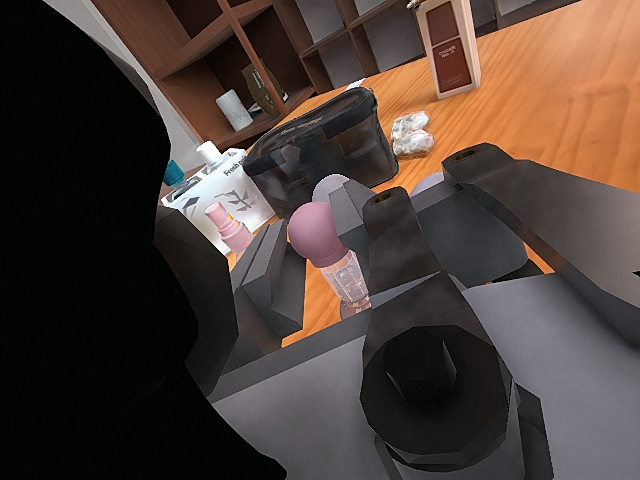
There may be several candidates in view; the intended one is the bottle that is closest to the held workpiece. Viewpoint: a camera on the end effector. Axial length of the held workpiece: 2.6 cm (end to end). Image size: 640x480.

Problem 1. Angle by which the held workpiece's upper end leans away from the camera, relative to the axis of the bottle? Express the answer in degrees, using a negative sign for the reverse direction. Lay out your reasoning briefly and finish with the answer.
If it were straight, the held workpiece would be seen about 54° from end-on
It's seen about 62° from end-on
Its upper end leans 62 - 54 = 8° farther from the camera, so its bottom points closer to the camera
=> +8
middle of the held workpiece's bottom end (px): [331, 253]
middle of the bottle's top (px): [336, 258]
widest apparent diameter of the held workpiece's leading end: 43 px
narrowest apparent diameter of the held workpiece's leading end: 20 px
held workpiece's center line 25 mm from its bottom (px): [303, 208]
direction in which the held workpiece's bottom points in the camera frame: [0.47, 0.78, 0.42]
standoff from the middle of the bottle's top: 4.0 mm
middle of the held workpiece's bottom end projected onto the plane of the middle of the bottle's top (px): [334, 259]
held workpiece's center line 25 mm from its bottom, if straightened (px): [303, 211]
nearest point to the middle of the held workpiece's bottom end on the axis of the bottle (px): [332, 253]
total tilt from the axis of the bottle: 8°
